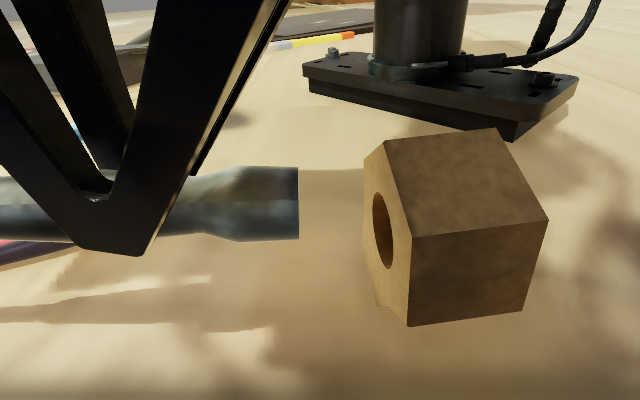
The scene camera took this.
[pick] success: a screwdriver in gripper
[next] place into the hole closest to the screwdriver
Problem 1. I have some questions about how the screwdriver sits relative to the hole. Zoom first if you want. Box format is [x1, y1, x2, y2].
[170, 50, 470, 350]
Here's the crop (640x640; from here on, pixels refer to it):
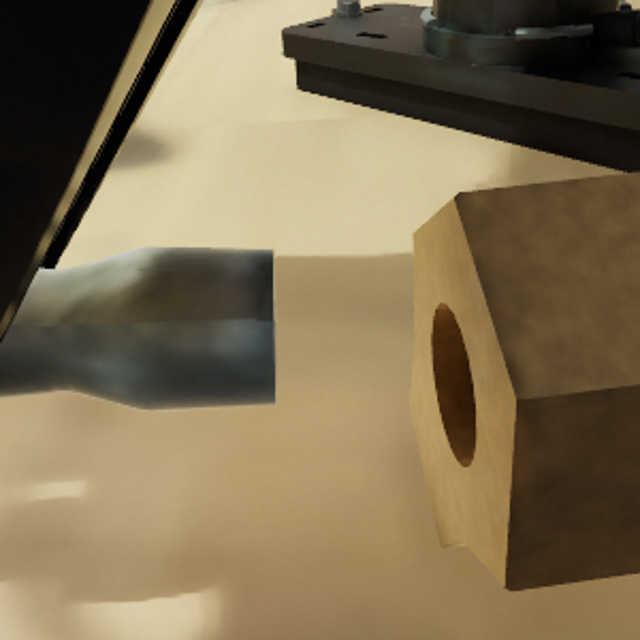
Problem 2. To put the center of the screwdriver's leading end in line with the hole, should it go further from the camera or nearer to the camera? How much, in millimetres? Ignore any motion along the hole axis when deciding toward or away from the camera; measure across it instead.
5.4 mm further
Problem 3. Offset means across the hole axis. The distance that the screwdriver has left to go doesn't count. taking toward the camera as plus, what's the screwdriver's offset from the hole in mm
+5.4 mm
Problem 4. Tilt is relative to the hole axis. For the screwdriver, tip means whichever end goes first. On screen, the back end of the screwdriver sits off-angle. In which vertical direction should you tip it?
Down
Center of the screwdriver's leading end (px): (275, 326)
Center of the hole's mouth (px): (451, 384)
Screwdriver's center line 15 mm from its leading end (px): (136, 329)
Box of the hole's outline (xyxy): [431, 303, 476, 467]
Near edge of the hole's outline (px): (473, 386)
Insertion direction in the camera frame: [0.99, -0.12, 0.05]
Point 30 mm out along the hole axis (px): (196, 417)
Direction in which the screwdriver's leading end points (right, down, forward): [1.00, -0.02, 0.05]
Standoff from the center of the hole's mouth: 19.6 mm
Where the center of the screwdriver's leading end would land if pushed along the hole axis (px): (452, 305)
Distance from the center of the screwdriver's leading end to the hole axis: 10.4 mm
